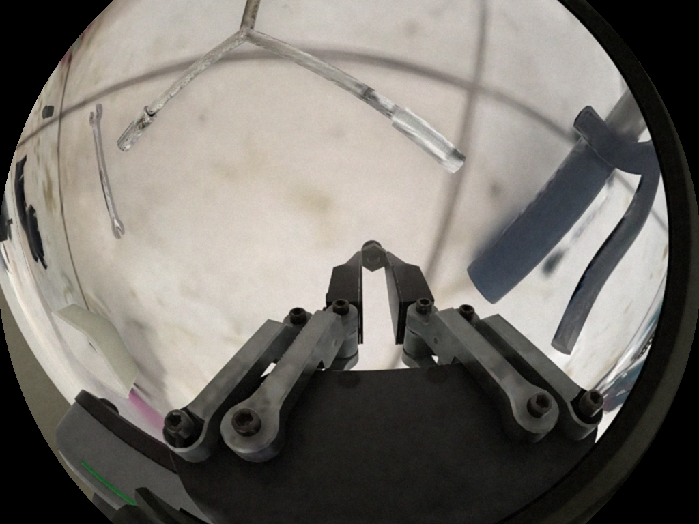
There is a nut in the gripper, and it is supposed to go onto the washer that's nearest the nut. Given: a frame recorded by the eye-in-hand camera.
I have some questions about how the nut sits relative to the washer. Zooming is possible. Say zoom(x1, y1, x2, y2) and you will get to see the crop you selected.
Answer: zoom(330, 210, 430, 310)
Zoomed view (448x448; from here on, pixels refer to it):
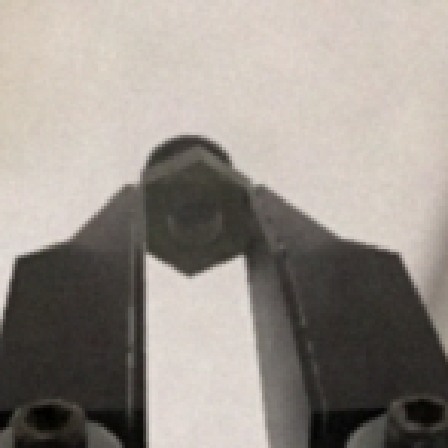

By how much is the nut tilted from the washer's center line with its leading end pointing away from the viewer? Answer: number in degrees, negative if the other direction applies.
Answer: -2

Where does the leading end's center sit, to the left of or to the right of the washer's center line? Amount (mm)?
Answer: 0 mm

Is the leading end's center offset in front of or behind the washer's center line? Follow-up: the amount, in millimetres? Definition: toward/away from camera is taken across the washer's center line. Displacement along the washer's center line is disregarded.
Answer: 2 mm in front
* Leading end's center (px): (192, 201)
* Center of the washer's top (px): (189, 185)
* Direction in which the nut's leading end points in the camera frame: [0.04, -0.43, 0.90]
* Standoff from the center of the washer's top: 10 mm
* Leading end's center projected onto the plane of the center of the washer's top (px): (190, 175)
